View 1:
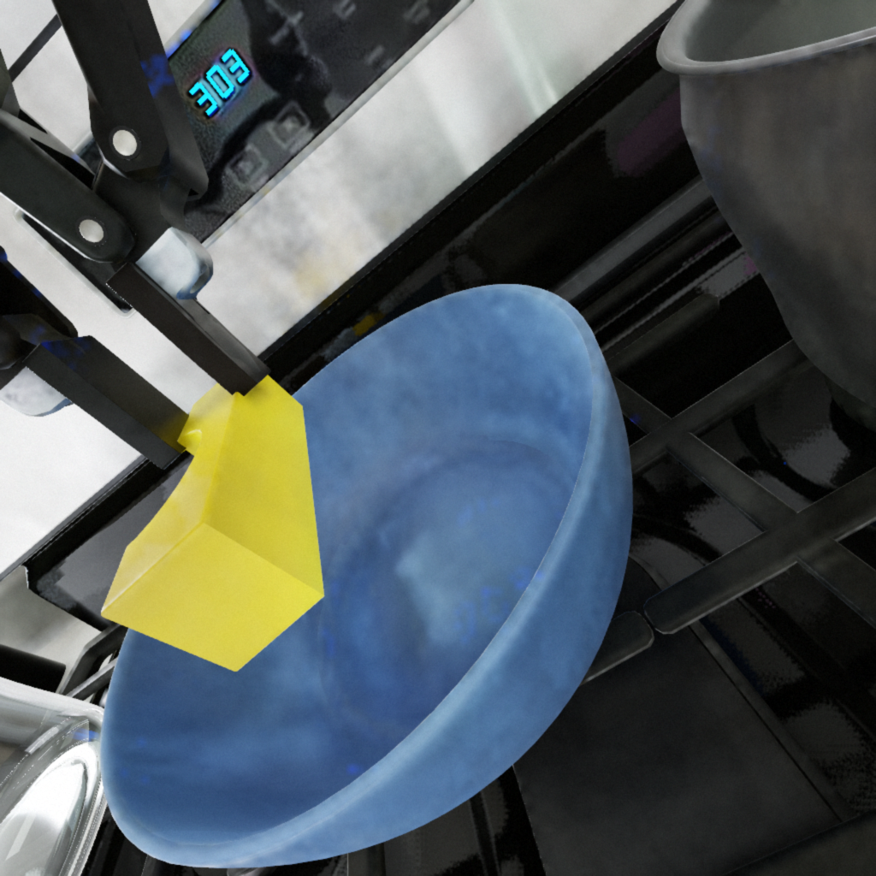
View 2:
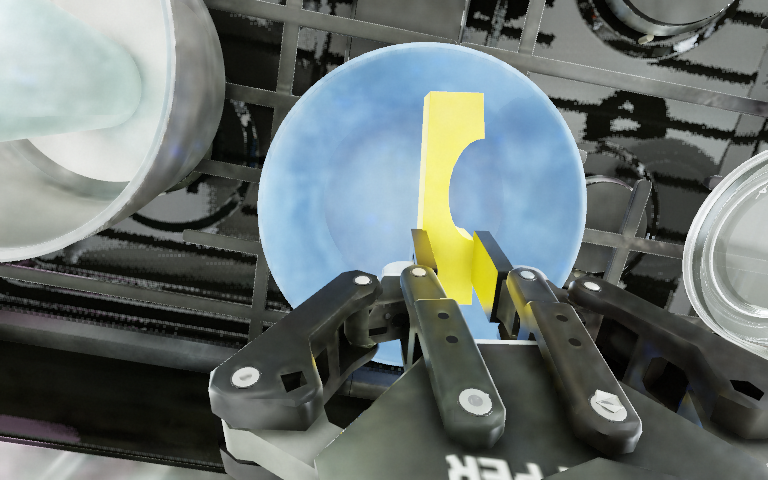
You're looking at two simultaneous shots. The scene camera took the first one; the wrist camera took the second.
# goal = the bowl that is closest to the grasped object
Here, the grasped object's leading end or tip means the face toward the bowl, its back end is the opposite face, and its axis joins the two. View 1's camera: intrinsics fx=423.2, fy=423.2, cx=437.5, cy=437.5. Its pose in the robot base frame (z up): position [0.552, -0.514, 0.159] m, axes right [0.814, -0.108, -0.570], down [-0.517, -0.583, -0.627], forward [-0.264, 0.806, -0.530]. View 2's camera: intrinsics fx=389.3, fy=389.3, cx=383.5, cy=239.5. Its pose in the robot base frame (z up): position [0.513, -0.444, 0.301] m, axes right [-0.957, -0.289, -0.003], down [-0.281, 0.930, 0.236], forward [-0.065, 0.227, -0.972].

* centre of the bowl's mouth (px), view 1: [323, 471]
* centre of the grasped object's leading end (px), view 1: [278, 498]
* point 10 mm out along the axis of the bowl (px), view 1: [298, 451]
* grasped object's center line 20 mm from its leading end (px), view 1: [213, 453]
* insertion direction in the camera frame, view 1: [0.57, 0.63, 0.53]
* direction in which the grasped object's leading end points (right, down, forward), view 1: [0.58, 0.62, 0.53]
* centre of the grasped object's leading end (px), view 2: [443, 197]
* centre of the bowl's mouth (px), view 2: [421, 220]
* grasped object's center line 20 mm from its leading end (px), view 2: [450, 203]
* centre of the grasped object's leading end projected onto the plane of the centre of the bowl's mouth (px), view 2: [440, 194]
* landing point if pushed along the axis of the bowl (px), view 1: [303, 516]

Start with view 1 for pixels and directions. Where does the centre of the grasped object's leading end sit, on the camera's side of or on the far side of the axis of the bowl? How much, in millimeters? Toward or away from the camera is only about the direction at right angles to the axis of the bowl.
camera's side, 9.3 mm

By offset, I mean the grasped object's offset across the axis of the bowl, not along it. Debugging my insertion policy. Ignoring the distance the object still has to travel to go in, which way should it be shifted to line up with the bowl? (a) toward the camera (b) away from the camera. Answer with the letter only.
b
